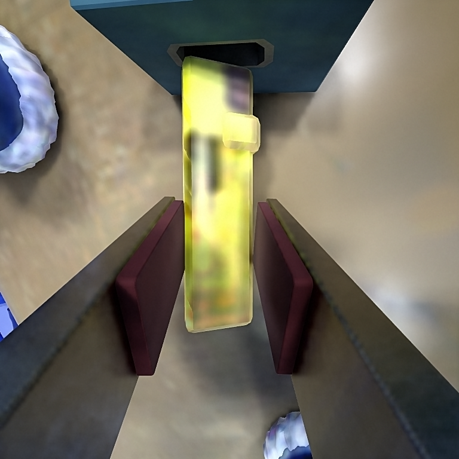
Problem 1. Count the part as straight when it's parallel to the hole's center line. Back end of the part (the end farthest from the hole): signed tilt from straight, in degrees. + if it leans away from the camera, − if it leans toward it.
-12°
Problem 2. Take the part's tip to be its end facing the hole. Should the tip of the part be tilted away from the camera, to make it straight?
No
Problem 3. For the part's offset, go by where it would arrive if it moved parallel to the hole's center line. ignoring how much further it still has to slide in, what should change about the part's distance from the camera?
make it closer
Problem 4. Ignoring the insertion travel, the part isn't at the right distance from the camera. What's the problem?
It's too far from the camera.
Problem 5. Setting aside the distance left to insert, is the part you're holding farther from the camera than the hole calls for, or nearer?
Farther
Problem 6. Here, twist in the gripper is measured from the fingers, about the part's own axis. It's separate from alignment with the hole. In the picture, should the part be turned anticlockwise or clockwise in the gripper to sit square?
anticlockwise
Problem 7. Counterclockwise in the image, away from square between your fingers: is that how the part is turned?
No
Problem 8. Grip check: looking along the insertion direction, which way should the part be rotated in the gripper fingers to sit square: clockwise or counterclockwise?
Counterclockwise
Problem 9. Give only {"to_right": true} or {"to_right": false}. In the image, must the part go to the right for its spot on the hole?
{"to_right": true}
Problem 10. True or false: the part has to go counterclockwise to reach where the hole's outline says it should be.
True.
